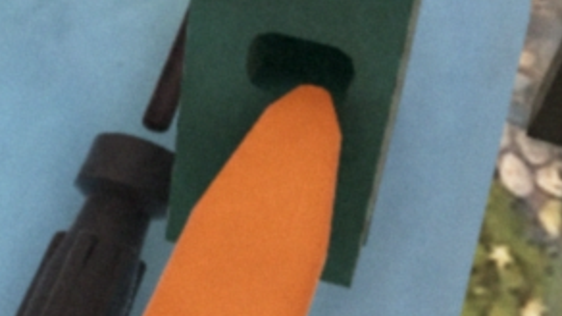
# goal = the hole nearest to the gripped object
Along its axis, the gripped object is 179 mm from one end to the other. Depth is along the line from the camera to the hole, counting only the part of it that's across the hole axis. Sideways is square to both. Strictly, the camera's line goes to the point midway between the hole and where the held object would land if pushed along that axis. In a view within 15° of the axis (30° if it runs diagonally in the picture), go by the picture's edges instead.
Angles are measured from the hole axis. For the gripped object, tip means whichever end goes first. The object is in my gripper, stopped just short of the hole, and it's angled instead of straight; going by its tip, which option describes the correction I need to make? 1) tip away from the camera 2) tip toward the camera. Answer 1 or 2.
1
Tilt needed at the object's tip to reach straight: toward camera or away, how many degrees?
Away, 5°
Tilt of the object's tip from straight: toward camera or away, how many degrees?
Toward, 5°
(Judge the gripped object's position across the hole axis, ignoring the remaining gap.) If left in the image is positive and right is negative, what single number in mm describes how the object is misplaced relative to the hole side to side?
-4 mm
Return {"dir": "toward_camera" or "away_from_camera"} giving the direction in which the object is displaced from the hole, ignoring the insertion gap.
{"dir": "away_from_camera"}
